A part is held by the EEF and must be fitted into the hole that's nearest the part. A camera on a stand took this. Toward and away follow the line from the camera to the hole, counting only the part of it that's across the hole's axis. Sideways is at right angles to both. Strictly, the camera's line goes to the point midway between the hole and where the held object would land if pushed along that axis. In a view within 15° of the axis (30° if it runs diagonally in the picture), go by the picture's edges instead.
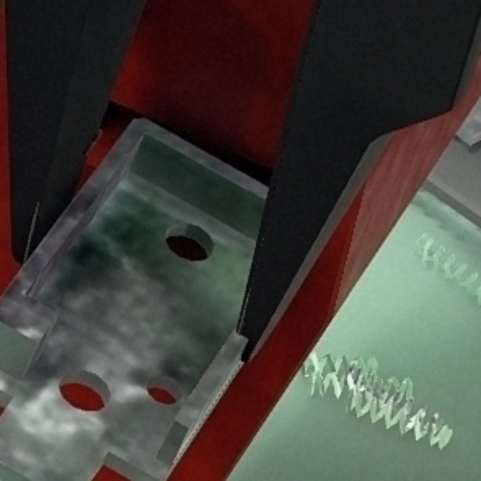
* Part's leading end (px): (221, 192)
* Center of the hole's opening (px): (164, 160)
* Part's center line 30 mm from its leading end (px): (72, 403)
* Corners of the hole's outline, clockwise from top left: (66, 81), (277, 171), (261, 238), (53, 149)
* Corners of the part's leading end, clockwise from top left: (137, 113), (328, 220), (305, 270), (115, 164)
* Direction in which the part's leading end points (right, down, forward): [0.37, -0.50, 0.78]
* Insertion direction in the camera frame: [0.38, -0.51, 0.78]
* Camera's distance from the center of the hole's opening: 39.4 cm
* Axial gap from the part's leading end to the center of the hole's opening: 4.7 mm
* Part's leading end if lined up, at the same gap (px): (141, 190)
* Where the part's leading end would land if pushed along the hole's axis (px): (243, 161)

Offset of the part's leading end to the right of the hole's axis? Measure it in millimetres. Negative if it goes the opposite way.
5.6

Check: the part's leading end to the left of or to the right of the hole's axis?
Right

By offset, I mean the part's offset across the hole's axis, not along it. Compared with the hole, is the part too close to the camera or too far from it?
Too close

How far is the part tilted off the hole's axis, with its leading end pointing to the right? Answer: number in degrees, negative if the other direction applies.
-0.4

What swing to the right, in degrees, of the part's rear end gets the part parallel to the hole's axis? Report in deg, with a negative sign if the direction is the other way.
-0.4

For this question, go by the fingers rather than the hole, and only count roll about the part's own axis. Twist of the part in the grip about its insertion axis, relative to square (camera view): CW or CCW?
CW

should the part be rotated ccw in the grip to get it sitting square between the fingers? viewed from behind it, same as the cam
yes

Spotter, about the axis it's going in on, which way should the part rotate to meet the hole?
Counterclockwise
